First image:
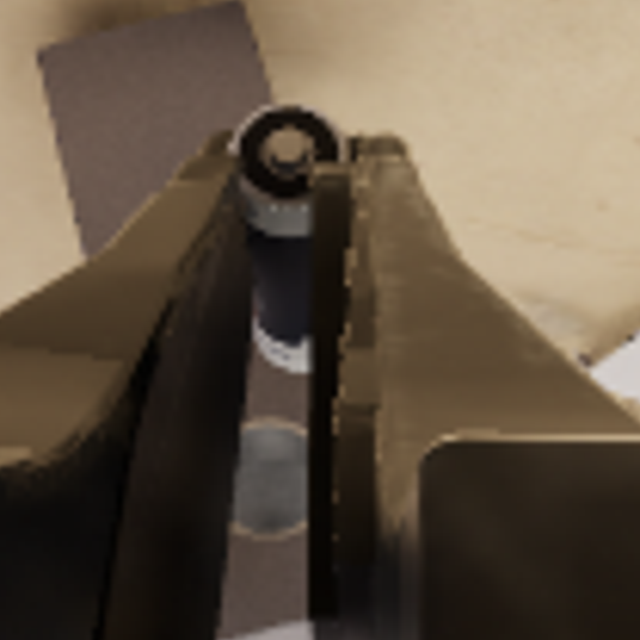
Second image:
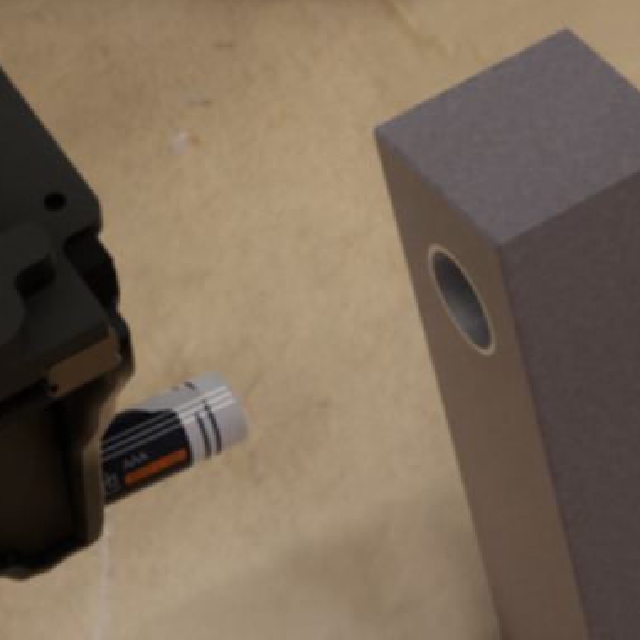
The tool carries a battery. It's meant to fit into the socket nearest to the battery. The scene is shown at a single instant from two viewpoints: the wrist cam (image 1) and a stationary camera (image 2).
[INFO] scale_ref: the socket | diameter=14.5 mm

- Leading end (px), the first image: [302, 329]
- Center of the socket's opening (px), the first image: [268, 478]
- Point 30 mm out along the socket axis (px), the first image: [252, 380]
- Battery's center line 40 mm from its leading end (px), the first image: [289, 164]
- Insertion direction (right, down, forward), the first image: [0.00, 0.62, 0.79]
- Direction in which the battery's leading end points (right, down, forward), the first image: [-0.01, 0.54, 0.84]
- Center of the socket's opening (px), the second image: [461, 300]
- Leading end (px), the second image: [230, 405]
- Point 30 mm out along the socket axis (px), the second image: [265, 404]
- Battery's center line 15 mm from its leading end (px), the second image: [130, 451]
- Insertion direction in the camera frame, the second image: [0.85, -0.44, 0.29]
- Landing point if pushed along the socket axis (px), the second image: [440, 293]
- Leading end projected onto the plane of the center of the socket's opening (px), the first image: [312, 441]

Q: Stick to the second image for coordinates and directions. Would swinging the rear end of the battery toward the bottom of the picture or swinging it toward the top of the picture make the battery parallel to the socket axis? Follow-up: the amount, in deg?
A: Down, 3 degrees

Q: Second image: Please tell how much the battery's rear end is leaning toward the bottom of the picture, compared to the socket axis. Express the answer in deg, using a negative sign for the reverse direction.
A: -3

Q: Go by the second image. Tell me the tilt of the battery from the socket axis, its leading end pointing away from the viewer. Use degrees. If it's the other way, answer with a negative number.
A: 4

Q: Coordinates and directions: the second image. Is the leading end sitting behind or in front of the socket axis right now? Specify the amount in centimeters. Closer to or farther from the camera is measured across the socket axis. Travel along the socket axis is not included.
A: Behind, 0.72 cm

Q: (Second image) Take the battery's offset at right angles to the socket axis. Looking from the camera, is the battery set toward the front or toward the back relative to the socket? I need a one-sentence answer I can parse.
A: It is set toward the back.

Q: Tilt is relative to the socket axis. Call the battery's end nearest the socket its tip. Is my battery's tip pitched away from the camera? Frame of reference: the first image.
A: Yes.

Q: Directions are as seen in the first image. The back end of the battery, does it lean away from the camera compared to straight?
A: No

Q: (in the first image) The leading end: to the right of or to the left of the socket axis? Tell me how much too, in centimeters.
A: Right, 0.62 cm

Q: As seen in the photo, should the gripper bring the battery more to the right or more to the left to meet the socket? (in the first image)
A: It should bring it more to the left.
